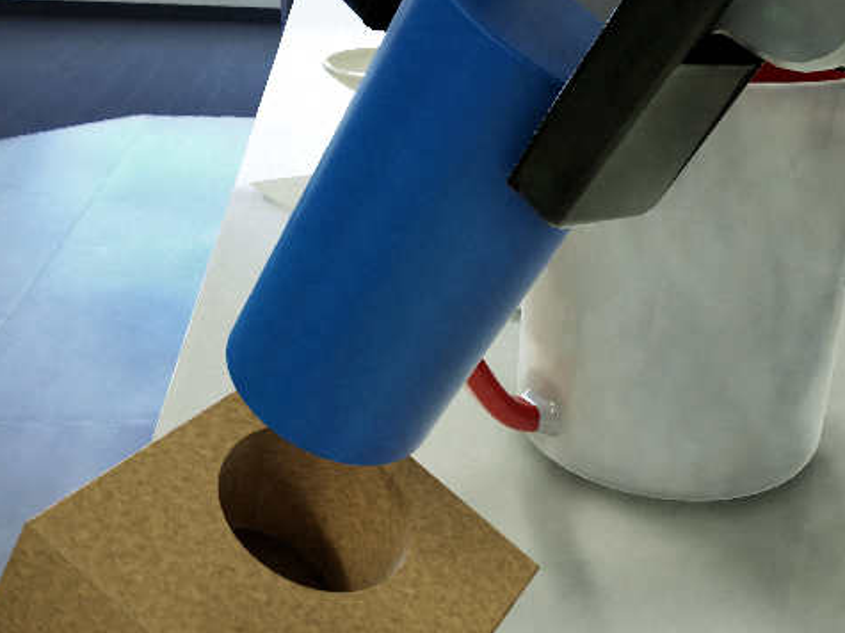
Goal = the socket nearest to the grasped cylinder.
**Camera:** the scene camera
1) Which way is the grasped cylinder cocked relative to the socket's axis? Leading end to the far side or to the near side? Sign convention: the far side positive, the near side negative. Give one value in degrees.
-1
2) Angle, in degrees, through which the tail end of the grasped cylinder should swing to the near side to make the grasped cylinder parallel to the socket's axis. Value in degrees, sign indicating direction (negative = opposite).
1
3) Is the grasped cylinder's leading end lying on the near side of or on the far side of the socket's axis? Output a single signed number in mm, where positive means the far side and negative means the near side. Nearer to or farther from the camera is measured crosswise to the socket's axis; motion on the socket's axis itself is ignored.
-4.0
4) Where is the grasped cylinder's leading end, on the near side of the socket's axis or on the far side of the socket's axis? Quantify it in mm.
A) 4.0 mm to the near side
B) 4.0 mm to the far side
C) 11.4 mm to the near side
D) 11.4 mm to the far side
A
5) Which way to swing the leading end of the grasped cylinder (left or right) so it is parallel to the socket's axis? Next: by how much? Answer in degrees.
0°
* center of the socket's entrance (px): (319, 504)
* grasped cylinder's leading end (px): (332, 382)
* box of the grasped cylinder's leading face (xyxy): [225, 305, 429, 467]
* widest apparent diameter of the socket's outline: 206 px
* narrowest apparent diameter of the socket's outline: 150 px
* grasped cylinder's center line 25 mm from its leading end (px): (415, 248)
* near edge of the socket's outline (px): (276, 575)
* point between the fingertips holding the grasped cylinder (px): (485, 108)
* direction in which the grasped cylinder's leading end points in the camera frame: [-0.52, 0.70, 0.49]
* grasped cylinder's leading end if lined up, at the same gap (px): (391, 397)
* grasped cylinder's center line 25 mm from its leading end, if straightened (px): (414, 250)
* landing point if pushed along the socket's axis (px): (263, 493)
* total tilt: 1°
